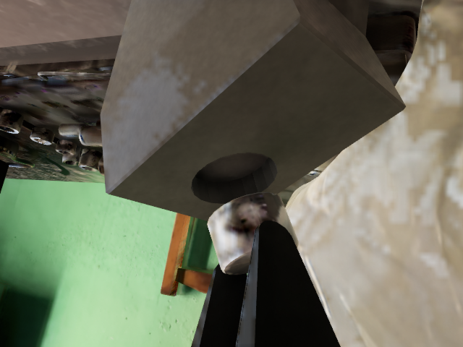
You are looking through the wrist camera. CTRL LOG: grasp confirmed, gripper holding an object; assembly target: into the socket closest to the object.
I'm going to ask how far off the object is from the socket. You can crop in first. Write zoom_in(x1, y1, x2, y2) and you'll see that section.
zoom_in(150, 90, 330, 270)
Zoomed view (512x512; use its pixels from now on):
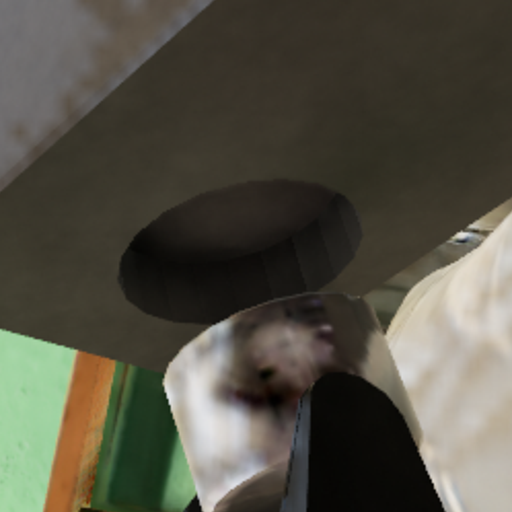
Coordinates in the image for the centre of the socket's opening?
[241, 257]
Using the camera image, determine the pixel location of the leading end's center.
[267, 344]
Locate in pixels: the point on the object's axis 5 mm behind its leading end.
[287, 399]
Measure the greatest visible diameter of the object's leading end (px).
222 px
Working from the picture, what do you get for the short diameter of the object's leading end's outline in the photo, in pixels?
83 px
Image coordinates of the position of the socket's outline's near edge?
[223, 186]
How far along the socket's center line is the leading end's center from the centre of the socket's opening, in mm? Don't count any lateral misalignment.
12.6 mm
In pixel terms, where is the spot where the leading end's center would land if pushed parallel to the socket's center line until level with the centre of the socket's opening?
[234, 220]
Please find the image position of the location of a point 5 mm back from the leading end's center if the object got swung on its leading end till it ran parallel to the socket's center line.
[281, 398]
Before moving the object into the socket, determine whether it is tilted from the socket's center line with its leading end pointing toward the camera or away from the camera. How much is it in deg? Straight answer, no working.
toward, 6.0°
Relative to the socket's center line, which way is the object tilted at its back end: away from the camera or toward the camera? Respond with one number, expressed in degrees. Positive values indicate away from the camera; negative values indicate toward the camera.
6.0
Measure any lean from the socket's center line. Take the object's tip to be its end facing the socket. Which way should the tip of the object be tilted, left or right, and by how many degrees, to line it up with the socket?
Right, 4.9 degrees
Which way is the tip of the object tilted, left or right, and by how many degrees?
Left, 4.9 degrees
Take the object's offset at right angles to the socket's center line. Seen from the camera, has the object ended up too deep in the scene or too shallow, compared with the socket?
Too shallow
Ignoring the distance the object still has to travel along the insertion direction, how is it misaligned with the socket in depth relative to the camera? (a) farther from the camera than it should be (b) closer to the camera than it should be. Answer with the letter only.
b
